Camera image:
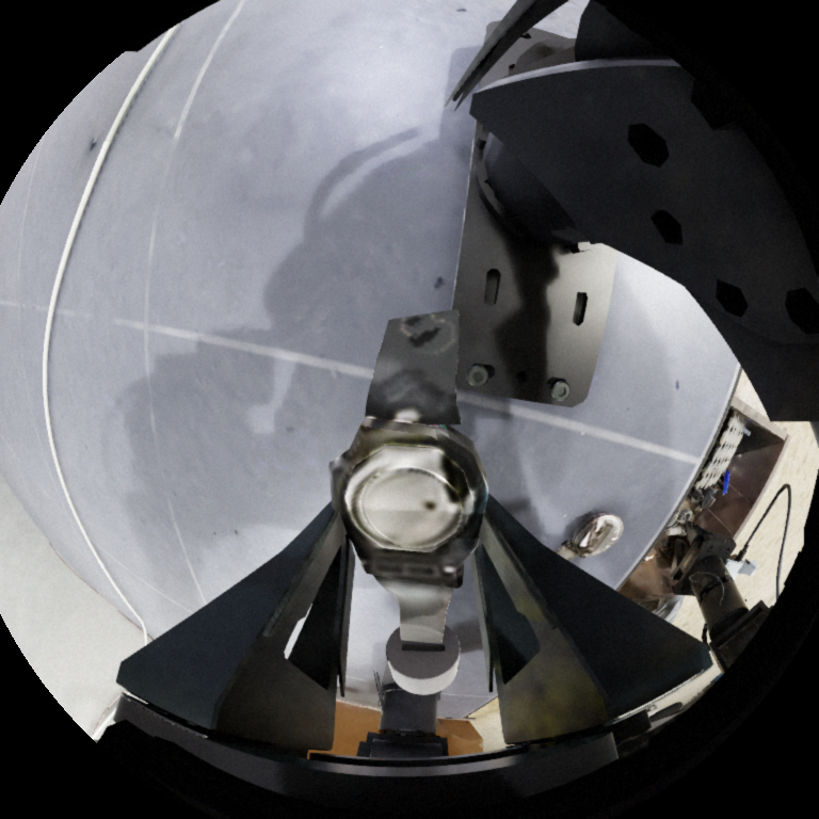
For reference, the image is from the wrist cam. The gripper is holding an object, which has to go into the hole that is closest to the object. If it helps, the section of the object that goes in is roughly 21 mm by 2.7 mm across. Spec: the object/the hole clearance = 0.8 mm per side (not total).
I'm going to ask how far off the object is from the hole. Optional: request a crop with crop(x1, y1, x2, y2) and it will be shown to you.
crop(330, 520, 480, 670)
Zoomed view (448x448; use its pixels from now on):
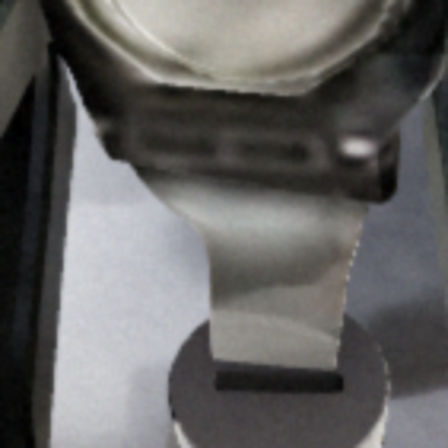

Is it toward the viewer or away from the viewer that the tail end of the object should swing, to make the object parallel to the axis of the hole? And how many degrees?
0°

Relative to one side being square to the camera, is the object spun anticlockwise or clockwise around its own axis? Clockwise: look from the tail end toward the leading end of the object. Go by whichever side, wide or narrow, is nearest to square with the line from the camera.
clockwise

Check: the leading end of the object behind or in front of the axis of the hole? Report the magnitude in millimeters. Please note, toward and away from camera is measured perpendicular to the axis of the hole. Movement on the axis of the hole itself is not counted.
behind, 0.6 mm

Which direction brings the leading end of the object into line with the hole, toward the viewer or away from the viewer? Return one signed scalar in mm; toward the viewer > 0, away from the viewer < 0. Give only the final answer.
0.6

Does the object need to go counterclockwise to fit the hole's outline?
Yes

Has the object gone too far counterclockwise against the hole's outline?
No

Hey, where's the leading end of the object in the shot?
(274, 361)

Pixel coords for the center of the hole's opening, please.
(278, 382)

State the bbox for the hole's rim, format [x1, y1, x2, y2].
[211, 370, 343, 392]

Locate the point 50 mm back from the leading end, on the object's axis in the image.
(263, 194)

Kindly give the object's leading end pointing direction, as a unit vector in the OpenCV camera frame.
[0.05, 0.93, 0.35]

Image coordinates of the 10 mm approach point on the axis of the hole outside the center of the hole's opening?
(276, 357)

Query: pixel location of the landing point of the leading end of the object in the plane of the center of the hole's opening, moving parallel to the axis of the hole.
(275, 379)

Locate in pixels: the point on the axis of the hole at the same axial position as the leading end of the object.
(276, 364)
